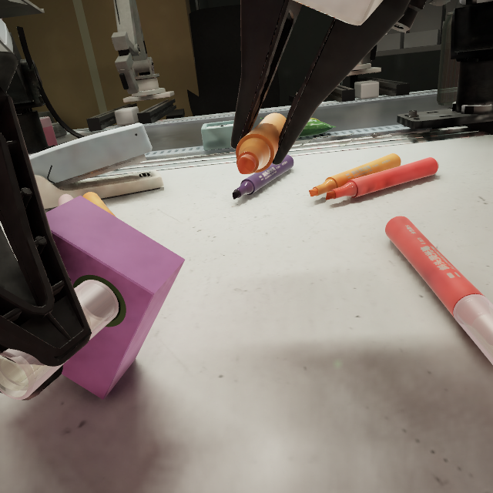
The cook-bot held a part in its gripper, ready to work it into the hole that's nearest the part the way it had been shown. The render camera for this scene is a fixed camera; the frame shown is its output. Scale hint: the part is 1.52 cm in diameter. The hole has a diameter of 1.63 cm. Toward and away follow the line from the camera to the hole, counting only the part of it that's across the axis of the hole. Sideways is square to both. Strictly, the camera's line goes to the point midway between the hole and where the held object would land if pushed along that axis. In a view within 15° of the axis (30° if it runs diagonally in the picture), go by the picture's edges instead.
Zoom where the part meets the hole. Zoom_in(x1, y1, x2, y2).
zoom_in(0, 200, 220, 420)
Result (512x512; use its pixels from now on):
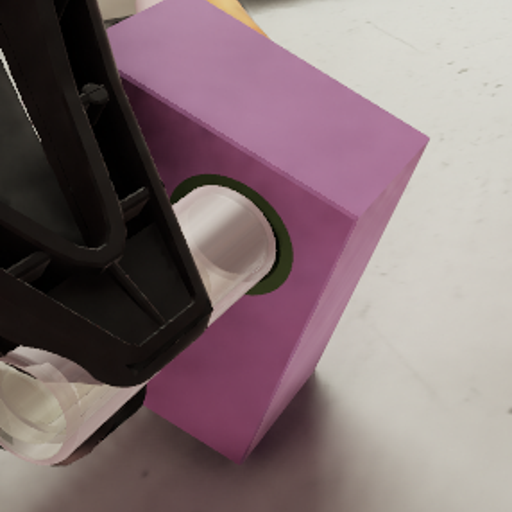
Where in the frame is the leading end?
[228, 234]
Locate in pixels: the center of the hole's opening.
[229, 236]
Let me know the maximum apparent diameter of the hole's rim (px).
115
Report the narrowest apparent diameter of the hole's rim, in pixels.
79
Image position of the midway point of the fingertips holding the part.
[141, 385]
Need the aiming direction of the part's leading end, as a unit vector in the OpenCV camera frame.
[0.29, -0.38, 0.87]
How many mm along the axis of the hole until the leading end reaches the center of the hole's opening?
3.5 mm
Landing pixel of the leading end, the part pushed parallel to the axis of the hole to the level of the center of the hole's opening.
[242, 220]
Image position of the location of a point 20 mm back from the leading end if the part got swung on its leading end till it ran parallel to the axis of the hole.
[130, 323]
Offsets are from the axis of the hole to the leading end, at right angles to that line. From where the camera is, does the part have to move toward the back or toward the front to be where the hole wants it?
back
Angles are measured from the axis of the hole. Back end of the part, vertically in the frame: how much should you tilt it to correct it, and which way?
2°, down
